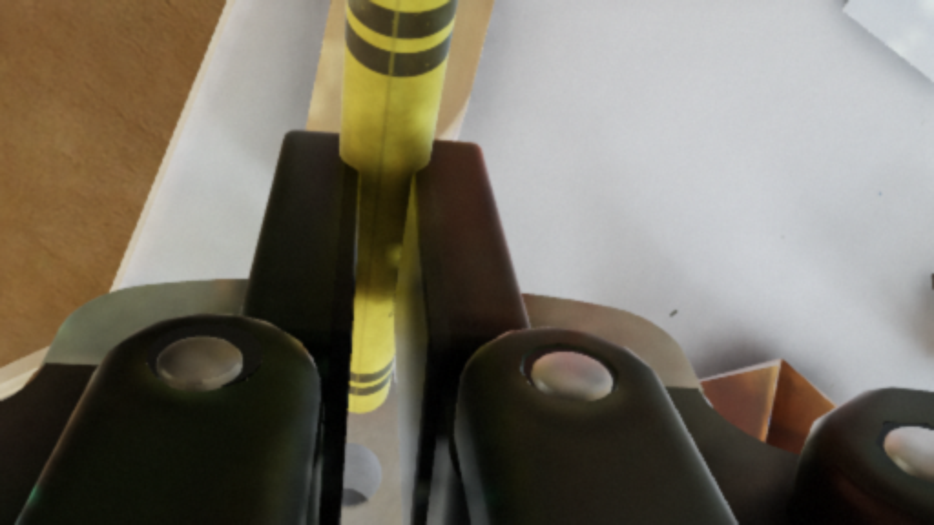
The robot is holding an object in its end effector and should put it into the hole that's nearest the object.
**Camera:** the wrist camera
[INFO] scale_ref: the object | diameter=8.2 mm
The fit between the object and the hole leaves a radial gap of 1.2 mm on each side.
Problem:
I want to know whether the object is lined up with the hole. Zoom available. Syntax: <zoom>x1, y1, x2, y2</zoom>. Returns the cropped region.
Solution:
<zoom>130, 175, 480, 525</zoom>
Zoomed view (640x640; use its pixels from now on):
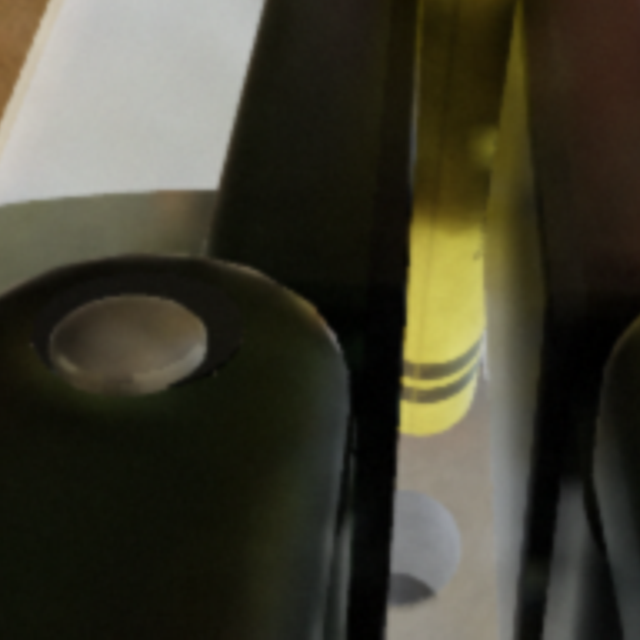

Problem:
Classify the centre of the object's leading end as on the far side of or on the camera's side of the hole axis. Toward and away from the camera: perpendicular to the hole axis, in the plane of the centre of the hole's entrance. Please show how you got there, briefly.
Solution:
Leading end at (419, 385), hole at (399, 546)
Gap along the axis ≈ 24.9 mm
Pushed straight in, it lands at (403, 524)
Its miss has a component of 22.6 px away from the camera
Scale that way ≈ 10.99 px/mm
Offset = 22.6 / 10.99 = 2.1 mm
Answer: far side

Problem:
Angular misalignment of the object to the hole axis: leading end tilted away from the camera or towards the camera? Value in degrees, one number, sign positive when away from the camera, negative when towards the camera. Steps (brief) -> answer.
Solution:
Leading end at (419, 385)
30 mm back along its center line: (442, 181)
If it were straight, that would be at (446, 149)
The difference has a component of 30.9 px towards the camera
At about 13.52 px/mm, that's 30.9 / 13.52 = 2.3 mm
Its tail end leans asin(2.3 / 30) = 4° that way, so its leading end points away from the camera
Answer: 4
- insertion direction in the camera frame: [-0.15, 0.58, 0.80]
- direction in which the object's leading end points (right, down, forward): [-0.14, 0.52, 0.84]
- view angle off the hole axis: 23 deg
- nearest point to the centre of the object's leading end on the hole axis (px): (415, 410)
